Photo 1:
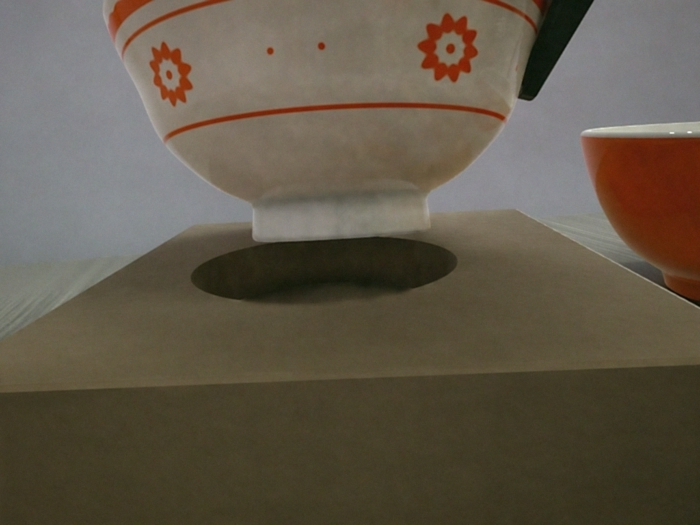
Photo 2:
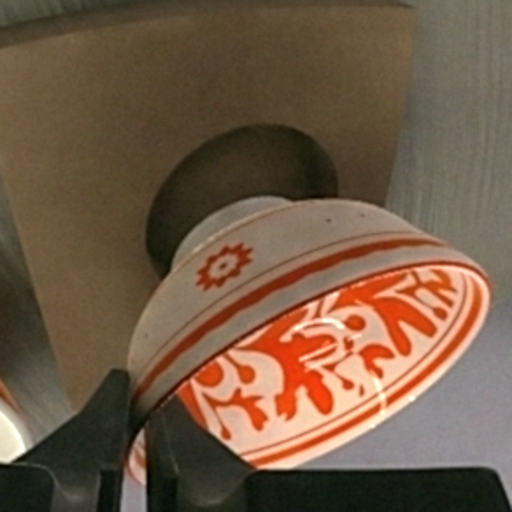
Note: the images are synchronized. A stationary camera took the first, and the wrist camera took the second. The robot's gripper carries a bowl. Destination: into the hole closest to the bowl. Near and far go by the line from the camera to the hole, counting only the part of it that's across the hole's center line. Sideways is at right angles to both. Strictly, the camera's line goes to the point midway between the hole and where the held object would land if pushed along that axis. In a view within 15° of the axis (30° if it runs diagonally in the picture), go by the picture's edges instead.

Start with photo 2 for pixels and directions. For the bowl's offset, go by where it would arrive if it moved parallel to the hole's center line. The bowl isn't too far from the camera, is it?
Yes, it is.
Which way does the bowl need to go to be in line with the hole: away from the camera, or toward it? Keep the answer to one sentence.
It needs to go toward the camera.
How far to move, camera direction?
4.7 mm toward the camera.
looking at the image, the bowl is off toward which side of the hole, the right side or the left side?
the left side
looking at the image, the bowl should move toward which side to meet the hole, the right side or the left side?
the right side
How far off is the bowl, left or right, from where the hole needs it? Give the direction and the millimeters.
8.2 mm left
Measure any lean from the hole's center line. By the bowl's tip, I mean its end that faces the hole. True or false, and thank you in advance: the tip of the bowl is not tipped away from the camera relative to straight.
True
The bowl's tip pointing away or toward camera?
toward
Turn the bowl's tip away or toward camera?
away
